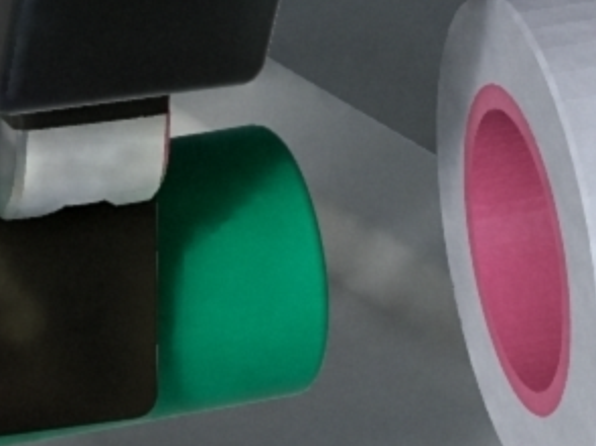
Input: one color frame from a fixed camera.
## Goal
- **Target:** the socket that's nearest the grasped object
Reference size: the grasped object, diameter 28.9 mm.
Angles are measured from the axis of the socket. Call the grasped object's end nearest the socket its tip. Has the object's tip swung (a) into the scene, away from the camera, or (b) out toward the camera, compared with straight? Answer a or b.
a
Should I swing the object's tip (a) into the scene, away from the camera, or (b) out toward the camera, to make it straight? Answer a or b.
b
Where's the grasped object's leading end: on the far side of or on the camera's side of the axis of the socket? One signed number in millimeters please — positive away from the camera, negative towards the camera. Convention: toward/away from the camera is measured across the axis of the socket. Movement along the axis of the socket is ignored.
5
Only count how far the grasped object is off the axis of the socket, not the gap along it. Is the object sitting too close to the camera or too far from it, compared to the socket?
Too far
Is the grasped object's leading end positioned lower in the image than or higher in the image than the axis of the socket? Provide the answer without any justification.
higher
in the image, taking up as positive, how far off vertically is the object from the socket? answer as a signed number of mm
+3 mm
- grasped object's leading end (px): [285, 257]
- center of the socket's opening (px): [516, 250]
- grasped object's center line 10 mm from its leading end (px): [195, 272]
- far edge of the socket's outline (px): [477, 256]
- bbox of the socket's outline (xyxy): [471, 108, 562, 392]
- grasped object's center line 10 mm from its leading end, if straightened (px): [193, 272]
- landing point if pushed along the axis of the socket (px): [498, 222]
